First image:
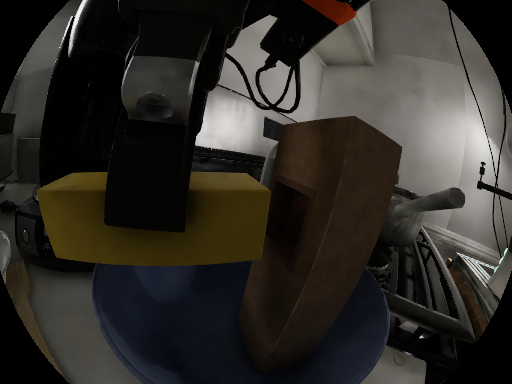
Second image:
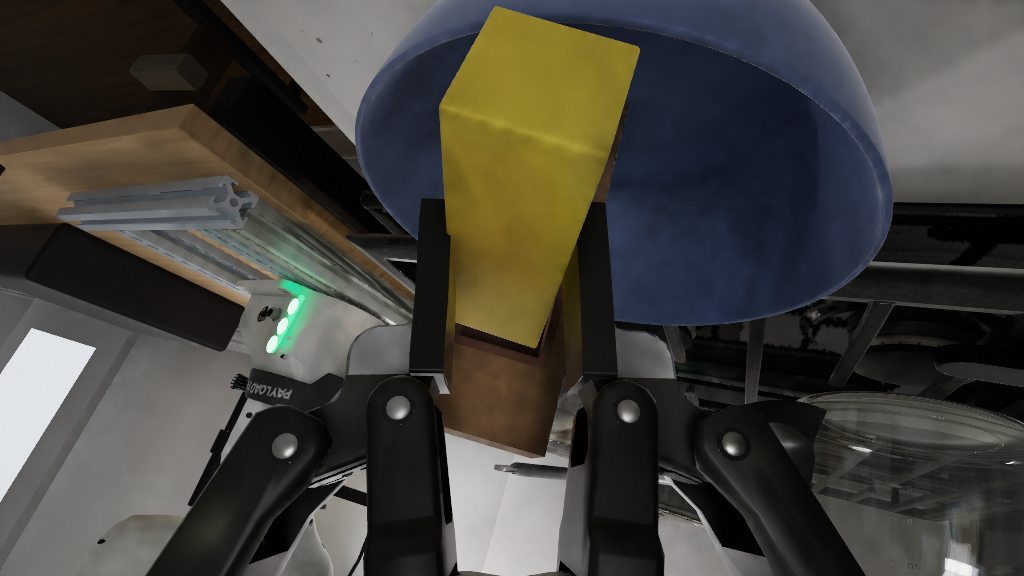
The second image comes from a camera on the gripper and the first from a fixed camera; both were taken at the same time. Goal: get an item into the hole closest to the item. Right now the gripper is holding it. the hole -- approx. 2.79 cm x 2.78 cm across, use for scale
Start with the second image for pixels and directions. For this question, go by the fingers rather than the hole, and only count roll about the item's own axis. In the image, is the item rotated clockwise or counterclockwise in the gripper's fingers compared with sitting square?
clockwise
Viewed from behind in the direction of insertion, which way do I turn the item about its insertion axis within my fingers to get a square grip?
Anticlockwise
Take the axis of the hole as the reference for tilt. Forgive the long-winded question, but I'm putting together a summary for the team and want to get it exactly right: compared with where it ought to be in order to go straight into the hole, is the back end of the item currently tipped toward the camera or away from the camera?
Away
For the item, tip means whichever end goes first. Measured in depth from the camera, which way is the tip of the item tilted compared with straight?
Toward the camera
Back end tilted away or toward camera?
away
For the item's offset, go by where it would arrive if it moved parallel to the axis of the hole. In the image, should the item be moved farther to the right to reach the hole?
Yes
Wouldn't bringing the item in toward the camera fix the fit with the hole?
No
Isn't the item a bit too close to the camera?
Yes
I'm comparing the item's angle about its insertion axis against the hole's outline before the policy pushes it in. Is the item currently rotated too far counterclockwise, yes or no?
No.
